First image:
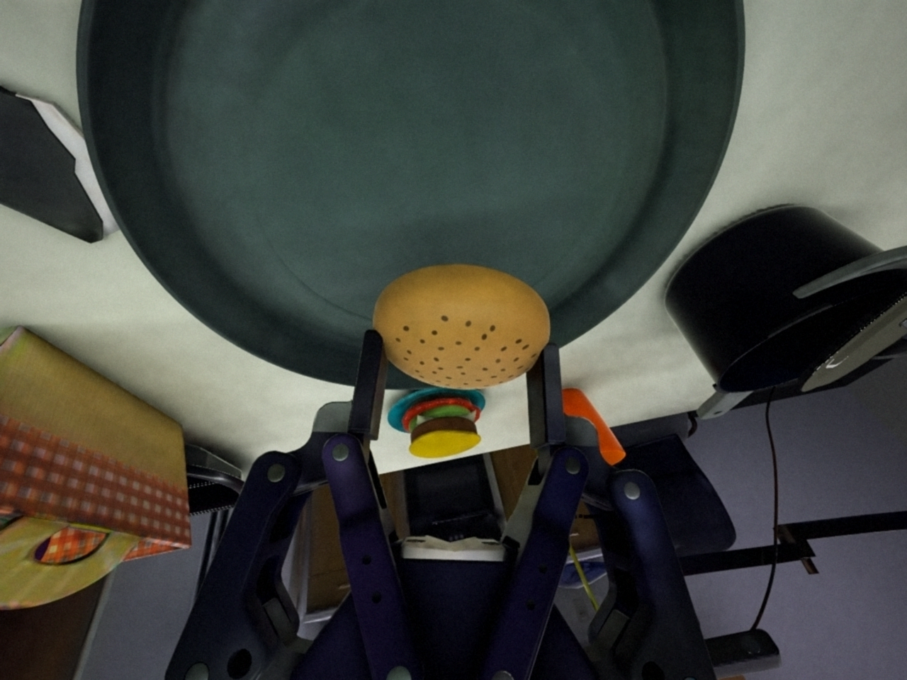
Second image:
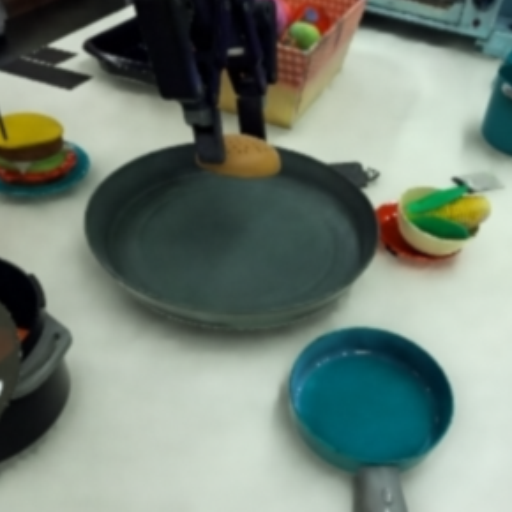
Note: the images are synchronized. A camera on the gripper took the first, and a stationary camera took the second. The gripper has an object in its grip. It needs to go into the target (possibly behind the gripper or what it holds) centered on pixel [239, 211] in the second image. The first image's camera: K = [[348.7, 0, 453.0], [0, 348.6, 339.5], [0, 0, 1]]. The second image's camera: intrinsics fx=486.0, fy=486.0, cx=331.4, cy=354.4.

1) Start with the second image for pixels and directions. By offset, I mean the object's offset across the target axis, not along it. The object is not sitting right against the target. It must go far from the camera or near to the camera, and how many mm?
Near to the camera, by 2.1 mm.
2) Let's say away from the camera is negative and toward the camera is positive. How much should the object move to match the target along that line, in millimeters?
+2.1 mm
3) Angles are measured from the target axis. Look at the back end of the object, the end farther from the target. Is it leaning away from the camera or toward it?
Away
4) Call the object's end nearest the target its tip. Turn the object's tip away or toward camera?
away
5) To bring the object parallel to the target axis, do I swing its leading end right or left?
Right
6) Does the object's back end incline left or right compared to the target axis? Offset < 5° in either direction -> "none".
none
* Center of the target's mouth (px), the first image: (448, 253)
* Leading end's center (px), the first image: (461, 323)
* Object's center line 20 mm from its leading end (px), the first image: (457, 366)
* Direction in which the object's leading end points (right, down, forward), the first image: [0.08, -0.83, 0.56]
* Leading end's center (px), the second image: (238, 165)
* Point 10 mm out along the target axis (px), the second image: (239, 201)
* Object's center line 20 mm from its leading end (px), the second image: (239, 139)
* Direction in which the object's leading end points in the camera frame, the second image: [-0.15, 0.81, 0.57]
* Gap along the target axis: 41.6 mm
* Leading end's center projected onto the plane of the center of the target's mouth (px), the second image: (239, 209)
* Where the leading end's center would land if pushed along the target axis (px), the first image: (444, 256)
